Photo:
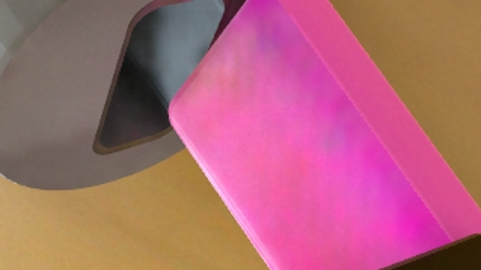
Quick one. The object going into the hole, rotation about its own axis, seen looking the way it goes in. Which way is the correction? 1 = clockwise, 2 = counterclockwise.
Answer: 2
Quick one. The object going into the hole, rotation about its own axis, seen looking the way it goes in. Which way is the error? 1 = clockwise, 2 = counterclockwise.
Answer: 1
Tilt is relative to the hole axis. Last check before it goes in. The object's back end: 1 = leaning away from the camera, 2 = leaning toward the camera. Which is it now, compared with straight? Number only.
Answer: 1
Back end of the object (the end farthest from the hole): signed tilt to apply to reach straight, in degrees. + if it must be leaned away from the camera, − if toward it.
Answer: -2°
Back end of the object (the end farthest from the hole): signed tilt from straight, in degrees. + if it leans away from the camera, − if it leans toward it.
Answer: 2°
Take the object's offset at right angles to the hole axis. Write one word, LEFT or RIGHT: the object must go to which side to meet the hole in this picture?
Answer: LEFT
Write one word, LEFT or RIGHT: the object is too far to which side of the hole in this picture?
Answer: RIGHT
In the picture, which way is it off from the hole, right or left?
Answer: right
